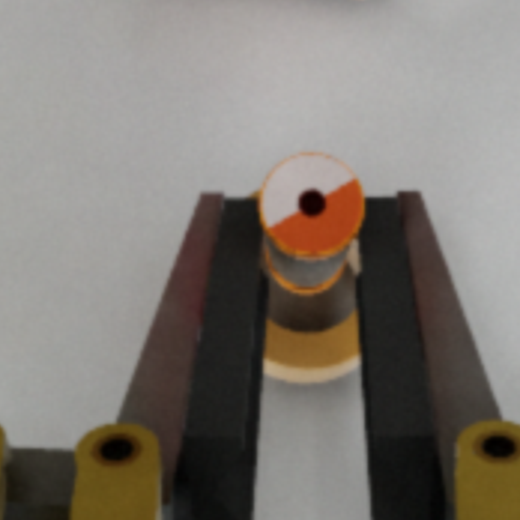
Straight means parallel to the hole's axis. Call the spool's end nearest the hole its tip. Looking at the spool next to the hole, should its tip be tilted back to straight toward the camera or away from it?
Its tip should be tilted back toward the camera.
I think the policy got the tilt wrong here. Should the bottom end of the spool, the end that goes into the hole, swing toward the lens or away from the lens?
toward
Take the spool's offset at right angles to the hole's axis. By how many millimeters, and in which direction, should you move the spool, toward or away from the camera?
3 mm toward the camera
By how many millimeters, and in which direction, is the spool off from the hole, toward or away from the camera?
3 mm away from the camera
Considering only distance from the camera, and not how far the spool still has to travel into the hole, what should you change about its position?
Move it closer to the camera
